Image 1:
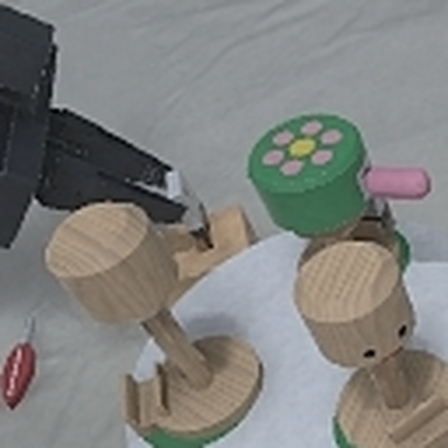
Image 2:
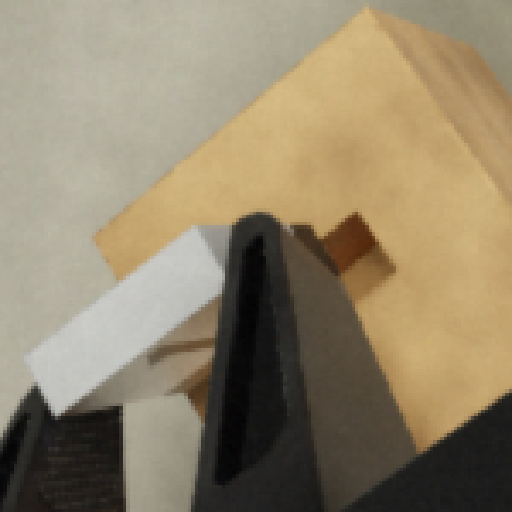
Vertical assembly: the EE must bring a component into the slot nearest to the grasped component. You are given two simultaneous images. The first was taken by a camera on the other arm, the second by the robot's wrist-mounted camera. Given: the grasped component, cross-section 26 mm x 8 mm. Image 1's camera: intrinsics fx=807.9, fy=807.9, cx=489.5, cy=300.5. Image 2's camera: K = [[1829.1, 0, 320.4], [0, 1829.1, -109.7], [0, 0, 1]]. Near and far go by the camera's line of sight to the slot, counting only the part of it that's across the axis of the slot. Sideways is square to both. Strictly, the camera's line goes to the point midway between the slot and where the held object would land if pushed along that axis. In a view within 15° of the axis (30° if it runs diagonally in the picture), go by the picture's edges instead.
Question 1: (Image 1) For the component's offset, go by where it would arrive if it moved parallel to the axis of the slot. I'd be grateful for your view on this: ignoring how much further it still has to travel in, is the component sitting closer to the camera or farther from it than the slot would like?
farther
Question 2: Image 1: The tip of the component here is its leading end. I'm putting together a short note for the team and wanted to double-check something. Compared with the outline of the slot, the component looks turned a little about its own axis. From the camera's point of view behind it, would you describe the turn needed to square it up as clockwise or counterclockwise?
Counterclockwise
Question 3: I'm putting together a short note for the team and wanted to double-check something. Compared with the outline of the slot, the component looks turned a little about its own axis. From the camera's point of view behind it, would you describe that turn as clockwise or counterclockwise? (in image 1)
Clockwise
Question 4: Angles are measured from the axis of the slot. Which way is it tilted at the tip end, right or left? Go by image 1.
right
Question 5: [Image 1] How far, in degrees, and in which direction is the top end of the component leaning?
3° to the left
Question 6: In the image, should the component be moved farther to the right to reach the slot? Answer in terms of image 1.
No
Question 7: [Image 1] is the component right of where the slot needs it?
yes
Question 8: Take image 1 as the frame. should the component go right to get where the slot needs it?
no
